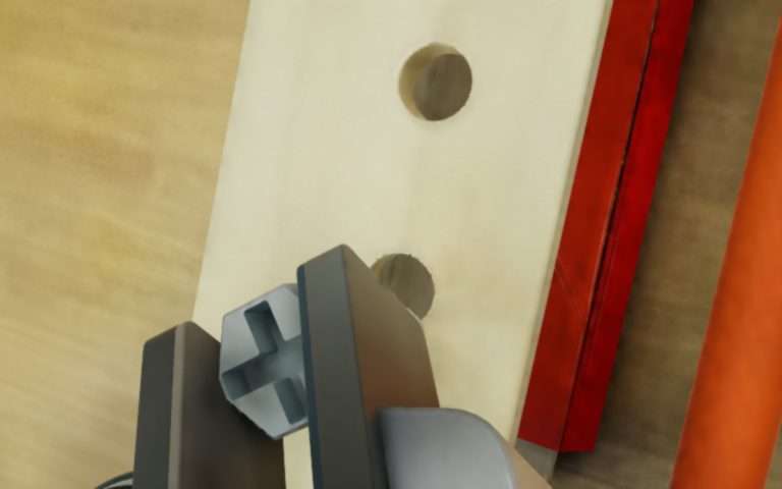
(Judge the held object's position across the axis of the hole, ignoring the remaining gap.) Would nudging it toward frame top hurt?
No
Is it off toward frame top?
No
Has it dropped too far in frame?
Yes
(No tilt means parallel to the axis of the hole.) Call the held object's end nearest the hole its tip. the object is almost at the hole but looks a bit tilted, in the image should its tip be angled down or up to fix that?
its tip should be angled up.
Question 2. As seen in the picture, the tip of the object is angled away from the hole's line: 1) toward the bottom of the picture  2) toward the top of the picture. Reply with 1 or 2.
1
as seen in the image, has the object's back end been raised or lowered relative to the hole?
it's been raised.
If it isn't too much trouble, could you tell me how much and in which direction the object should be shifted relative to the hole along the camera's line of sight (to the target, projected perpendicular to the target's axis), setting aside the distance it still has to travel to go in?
1.8 mm away from the camera
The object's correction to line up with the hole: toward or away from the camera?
Away
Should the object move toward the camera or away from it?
away
